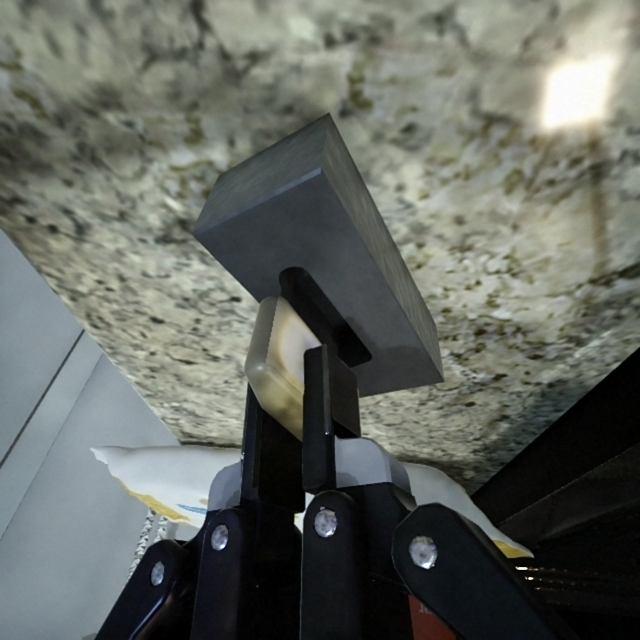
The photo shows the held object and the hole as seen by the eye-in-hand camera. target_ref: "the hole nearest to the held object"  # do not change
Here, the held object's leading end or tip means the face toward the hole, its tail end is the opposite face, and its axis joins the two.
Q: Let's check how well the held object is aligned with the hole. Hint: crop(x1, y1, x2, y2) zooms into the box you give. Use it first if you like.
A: crop(190, 240, 450, 500)
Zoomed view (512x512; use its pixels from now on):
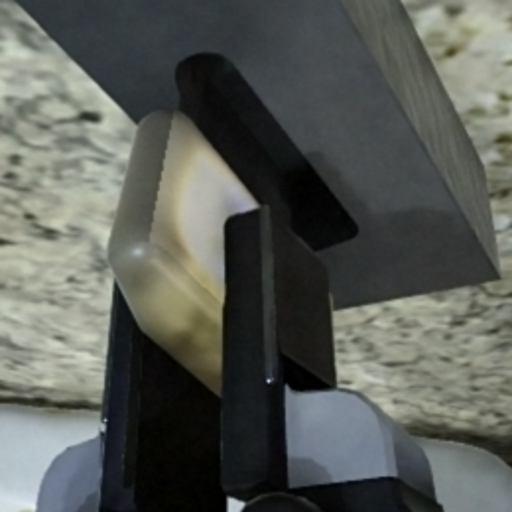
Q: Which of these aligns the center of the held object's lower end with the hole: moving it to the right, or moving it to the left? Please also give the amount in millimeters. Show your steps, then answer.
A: Leading end at (233, 221), hole at (263, 168)
Gap along the axis ≈ 11.6 mm
Pushed straight in, it lands at (239, 167)
Its miss has a component of 24.0 px to the left
Scale that way ≈ 5.62 px/mm
Offset = 24.0 / 5.62 = 4.3 mm
So: 4.3 mm right
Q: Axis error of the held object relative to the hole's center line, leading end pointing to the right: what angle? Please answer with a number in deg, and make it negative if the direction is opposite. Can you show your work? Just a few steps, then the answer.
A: Leading end at (233, 221)
20 mm back along its center line: (224, 323)
If it were straight, that would be at (220, 331)
The difference has a component of 3.9 px to the right
At about 6.69 px/mm, that's 3.9 / 6.69 = 0.6 mm
Its tail end leans asin(0.6 / 20) = 2° that way, so its leading end points to the left
So: -2
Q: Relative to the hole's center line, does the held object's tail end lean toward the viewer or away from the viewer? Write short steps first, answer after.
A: If it were straight, the held object would be seen about 56° from end-on
It's seen about 49° from end-on
Its tail end leans 56 - 49 = 7° toward the viewer, so its leading end points away from the viewer
So: Toward
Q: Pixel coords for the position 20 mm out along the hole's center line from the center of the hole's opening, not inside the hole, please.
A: (254, 266)
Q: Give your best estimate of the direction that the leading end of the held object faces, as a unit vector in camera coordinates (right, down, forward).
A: [0.04, -0.69, 0.72]
